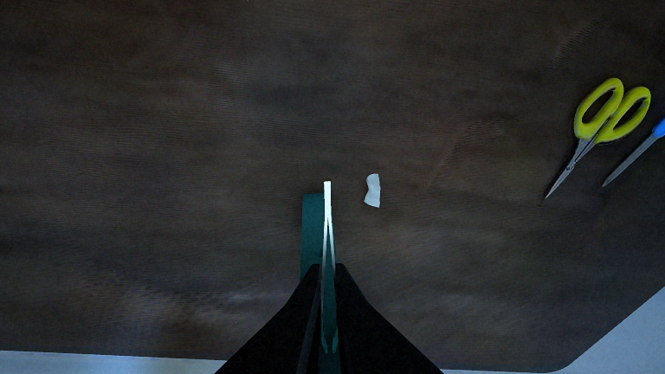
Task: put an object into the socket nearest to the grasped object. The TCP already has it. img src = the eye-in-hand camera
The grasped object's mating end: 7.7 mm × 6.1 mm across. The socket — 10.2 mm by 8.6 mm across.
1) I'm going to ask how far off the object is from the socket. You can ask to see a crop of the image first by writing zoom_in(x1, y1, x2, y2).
zoom_in(280, 274, 380, 374)
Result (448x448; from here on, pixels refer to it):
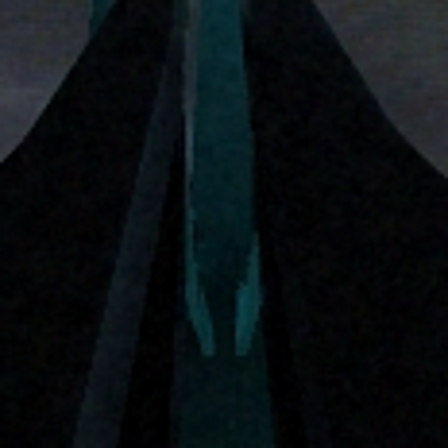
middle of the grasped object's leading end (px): (225, 343)
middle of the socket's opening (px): (194, 281)
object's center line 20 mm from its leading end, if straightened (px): (224, 227)
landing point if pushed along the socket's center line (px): (225, 381)
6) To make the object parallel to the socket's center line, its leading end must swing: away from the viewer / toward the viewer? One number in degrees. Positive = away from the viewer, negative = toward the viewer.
8
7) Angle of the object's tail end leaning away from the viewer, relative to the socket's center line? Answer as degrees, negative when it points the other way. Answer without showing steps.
8
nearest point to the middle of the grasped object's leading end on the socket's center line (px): (193, 242)
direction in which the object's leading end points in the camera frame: [0.01, 0.91, 0.42]
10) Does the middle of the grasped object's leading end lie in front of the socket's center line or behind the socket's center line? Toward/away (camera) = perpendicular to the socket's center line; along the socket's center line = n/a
in front
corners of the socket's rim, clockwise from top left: (147, 246), (238, 240), (243, 318), (147, 324)
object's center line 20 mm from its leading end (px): (222, 198)
